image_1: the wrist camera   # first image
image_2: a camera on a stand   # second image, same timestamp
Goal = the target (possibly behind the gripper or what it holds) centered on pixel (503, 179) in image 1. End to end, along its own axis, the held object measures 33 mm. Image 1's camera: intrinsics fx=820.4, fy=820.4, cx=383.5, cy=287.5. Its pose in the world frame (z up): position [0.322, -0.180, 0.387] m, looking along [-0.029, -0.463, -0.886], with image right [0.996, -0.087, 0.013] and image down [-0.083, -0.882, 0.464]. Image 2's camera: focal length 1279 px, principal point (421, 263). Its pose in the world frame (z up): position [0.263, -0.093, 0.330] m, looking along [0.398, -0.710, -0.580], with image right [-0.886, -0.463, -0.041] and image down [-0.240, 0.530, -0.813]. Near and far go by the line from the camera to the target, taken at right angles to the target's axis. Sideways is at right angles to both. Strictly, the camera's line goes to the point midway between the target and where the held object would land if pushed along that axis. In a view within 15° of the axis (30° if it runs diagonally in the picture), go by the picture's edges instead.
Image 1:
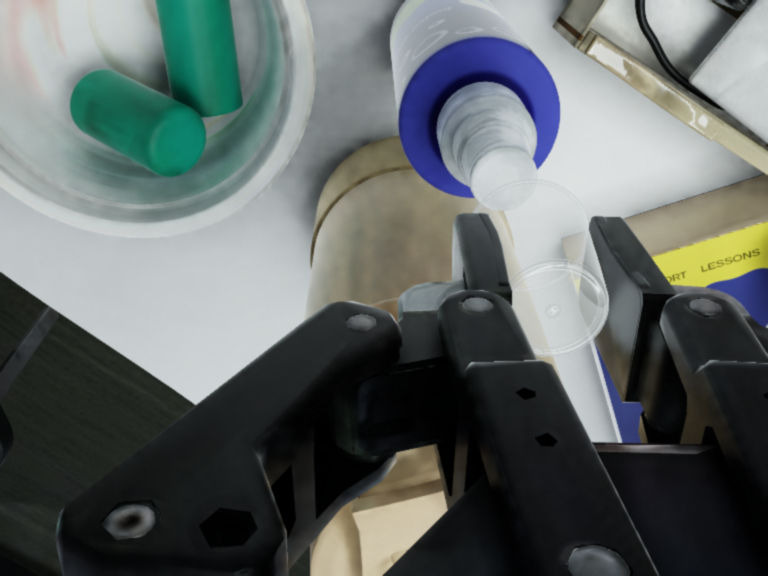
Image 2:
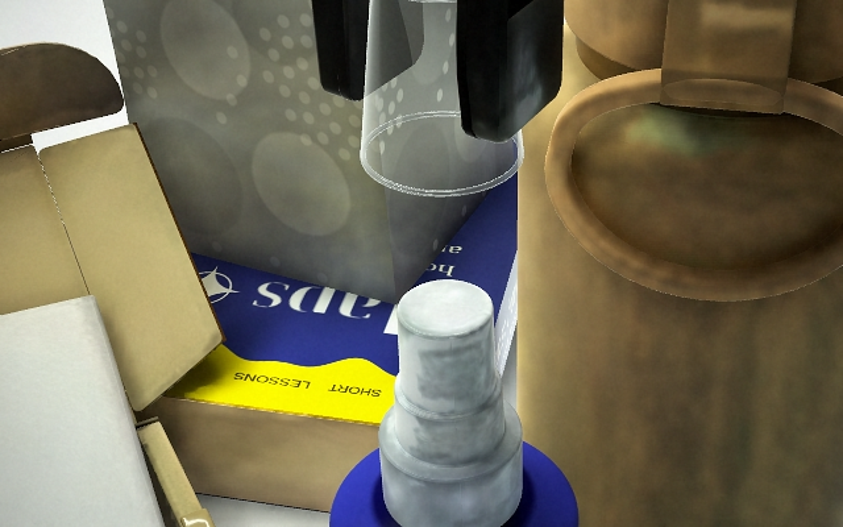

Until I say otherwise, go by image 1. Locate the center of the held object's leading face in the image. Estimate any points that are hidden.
(526, 236)
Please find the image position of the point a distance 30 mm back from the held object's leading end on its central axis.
(550, 303)
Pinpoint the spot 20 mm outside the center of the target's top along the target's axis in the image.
(516, 209)
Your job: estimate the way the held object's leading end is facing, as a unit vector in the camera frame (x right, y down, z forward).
[0.00, -0.48, 0.88]
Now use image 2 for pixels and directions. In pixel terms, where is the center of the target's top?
(444, 306)
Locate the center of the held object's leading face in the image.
(441, 154)
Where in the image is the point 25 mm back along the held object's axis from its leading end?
(440, 15)
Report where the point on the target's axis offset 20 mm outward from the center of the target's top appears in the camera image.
(441, 213)
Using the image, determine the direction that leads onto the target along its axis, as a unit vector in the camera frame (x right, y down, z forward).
[0.04, 0.81, 0.58]
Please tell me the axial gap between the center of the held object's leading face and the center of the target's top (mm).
30 mm
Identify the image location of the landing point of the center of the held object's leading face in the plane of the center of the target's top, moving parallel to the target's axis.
(447, 298)
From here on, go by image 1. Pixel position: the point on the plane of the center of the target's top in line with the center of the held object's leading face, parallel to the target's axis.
(506, 188)
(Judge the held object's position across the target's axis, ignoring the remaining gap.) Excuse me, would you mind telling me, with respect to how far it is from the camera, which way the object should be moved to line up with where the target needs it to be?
Nearer the camera
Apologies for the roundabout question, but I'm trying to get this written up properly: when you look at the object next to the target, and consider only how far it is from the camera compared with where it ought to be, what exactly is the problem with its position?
It's too far from the camera
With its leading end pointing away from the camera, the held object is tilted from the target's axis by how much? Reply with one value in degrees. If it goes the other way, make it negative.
-1
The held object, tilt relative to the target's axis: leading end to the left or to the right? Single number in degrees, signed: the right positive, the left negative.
1
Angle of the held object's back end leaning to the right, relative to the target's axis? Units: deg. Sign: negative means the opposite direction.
-1
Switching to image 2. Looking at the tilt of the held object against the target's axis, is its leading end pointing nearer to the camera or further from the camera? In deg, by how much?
0 degrees
